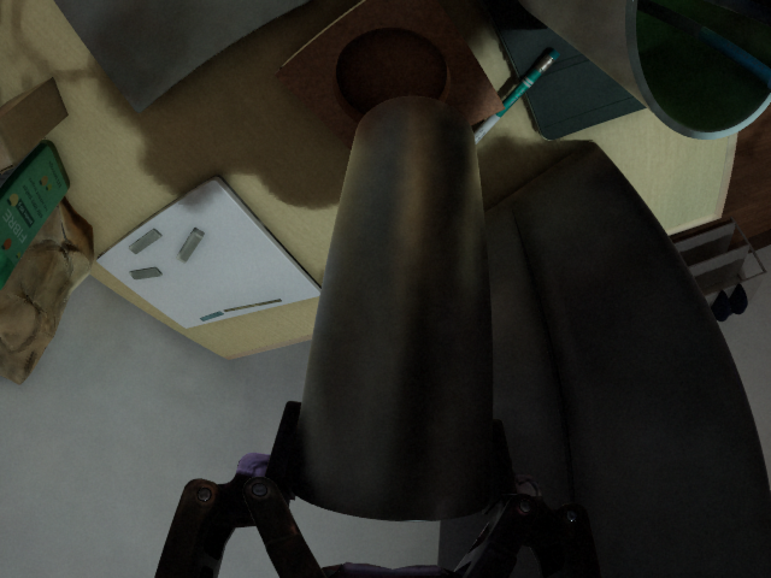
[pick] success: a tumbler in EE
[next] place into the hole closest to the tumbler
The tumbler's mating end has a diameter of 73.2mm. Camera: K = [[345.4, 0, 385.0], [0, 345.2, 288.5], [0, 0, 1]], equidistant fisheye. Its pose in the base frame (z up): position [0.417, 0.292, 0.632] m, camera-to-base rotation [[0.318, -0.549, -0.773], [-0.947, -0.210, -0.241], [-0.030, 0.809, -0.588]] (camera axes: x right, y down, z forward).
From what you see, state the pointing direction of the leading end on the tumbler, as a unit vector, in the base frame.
[0.23, 0.02, -0.97]

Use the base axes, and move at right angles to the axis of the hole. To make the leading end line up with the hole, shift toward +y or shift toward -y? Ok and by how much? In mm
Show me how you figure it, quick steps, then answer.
Move to the right ≈ -14.1 mm, along [0.36, -0.93, 0.00]
Move away from the viewer ≈ -28.6 mm, along [-0.93, -0.36, 0.00]
y: -14.1 × -0.93 + -28.6 × -0.36 = 23.4 mm
So: +y, 23.4 mm

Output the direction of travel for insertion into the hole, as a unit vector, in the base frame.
[0.00, 0.00, -1.00]

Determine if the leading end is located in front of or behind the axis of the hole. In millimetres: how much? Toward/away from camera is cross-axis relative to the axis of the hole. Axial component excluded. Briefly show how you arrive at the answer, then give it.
Leading end at (415, 142), hole at (390, 82)
Gap along the axis ≈ 30.8 mm
Pushed straight in, it lands at (413, 120)
Its miss has a component of 38.2 px away from the viewer
Scale that way ≈ 1.33 px/mm
Offset = 38.2 / 1.33 = 28.7 mm
So: behind, 28.7 mm

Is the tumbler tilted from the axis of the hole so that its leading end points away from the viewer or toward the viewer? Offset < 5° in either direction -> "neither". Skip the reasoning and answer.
toward

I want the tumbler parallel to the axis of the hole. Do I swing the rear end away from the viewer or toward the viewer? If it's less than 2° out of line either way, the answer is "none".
toward

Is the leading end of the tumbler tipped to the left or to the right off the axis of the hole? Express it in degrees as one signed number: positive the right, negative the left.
4

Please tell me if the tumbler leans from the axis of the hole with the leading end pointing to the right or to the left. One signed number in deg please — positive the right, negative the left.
4

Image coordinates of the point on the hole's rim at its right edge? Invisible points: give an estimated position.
(450, 82)

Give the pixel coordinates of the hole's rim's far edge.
(393, 132)

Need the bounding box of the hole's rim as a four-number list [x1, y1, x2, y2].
[332, 27, 450, 132]

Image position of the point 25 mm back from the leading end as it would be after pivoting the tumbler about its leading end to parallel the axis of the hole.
(416, 163)

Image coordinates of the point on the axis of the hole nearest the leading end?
(390, 100)
